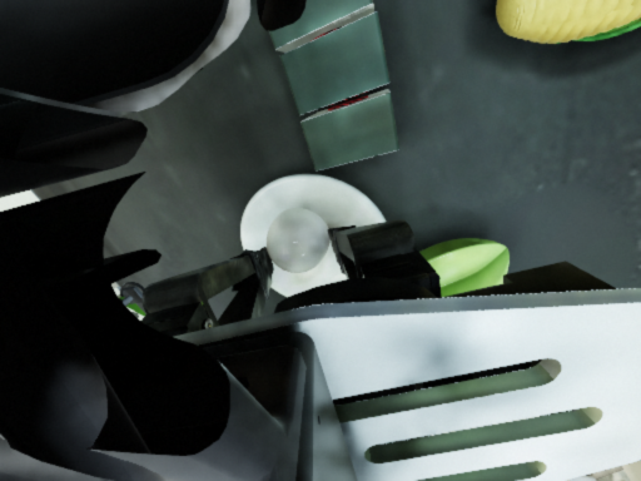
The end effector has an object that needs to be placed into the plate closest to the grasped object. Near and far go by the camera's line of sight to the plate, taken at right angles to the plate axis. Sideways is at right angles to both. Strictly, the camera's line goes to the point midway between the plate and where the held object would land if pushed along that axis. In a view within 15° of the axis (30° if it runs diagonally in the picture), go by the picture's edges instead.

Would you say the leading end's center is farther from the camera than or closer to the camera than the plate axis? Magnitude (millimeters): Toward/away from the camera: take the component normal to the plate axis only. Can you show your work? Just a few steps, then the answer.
Leading end at (300, 235), plate at (311, 250)
Gap along the axis ≈ 1.5 mm
Pushed straight in, it lands at (301, 234)
Its miss has a component of 10.5 px closer to the camera
Scale that way ≈ 1.28 px/mm
Offset = 10.5 / 1.28 = 8.2 mm
Answer: closer, 8.2 mm
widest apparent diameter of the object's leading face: 61 px
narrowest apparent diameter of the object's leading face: 51 px
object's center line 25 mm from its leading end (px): (290, 257)
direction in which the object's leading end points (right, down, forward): [0.16, -0.51, 0.84]
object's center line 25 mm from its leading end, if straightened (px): (288, 257)
